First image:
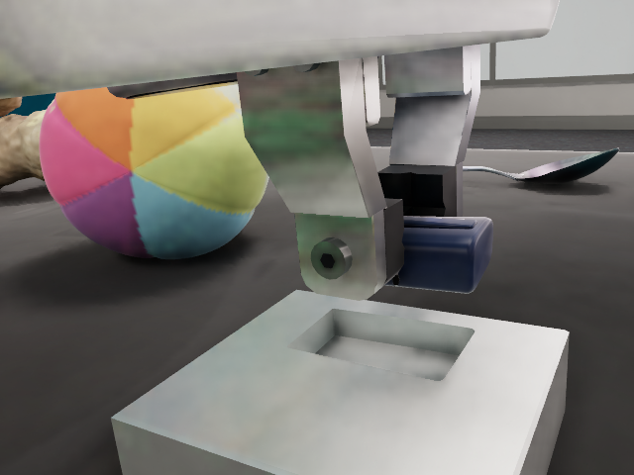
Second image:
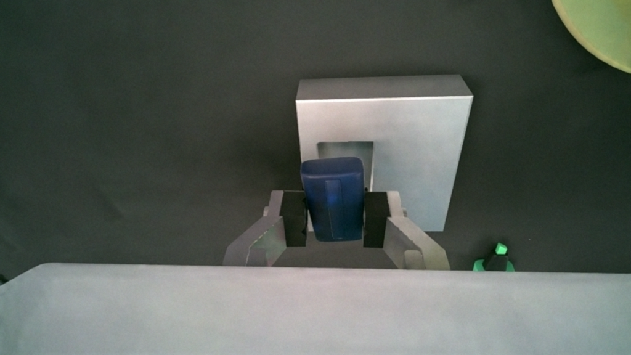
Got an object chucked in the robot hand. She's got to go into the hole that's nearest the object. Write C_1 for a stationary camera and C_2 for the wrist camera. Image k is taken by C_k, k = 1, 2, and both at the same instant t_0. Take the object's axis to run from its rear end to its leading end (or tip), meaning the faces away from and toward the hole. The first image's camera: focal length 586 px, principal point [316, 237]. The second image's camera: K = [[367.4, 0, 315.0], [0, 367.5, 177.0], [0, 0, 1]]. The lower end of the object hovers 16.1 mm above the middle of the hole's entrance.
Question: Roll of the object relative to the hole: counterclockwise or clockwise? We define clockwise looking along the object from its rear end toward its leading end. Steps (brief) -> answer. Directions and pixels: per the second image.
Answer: Across its leading end, its midline runs from [309, 193] to [361, 190]
Matched to the hole, that would run from [309, 191] to [361, 191]
So it's rolled about 4° counterclockwise
=> counterclockwise
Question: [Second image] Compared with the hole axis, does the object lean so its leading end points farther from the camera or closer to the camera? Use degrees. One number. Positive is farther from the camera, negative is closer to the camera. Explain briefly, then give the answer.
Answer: If it were straight, the object would be seen about 40° from end-on
It's seen about 40° from end-on
Its rear end leans 40 - 40 = 0°
=> 0
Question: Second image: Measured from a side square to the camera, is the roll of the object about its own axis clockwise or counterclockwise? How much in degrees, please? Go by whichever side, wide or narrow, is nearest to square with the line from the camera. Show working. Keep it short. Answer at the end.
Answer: Across its leading end, its midline runs from [309, 193] to [361, 190]
Square to the camera, that would run from [309, 191] to [361, 192]
So it's rolled about 6° counterclockwise
=> 6 deg counterclockwise
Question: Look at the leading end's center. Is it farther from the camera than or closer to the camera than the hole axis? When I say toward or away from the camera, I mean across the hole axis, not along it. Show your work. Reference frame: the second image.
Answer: The second image: leading end at [335, 191], hole at [345, 176]
The first image: leading end at [402, 273], hole at [380, 338]
Let g be the gap along the axis, d the offset away from the second image's camera, and s the offset to the right in the second image
s ≈ -4.6 mm
In the second image it looks 6.4 mm out along the axis: 0.61 g + 0.79 d + 0.02 s = 6.4
In the first image it looks 15.3 mm out along the axis: 0.89 g + 0.2 d - 0.41 s = 15.3
Solving: g = 16.0 mm, d = -4.1 mm
=> closer
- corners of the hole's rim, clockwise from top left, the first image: [283, 348], [335, 306], [476, 329], [442, 381]
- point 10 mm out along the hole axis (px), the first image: [379, 301]
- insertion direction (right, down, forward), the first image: [0.08, 0.95, 0.29]
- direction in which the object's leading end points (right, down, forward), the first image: [0.07, 0.95, 0.29]
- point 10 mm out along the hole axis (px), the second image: [345, 190]
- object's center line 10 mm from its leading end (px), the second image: [335, 207]
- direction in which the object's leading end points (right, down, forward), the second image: [0.05, -0.61, 0.79]
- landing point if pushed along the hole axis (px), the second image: [335, 169]
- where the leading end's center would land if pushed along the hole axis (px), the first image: [404, 333]
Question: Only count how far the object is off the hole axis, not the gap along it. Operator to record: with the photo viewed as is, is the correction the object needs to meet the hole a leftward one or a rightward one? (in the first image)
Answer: Leftward
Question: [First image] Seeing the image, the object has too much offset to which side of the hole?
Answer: The right
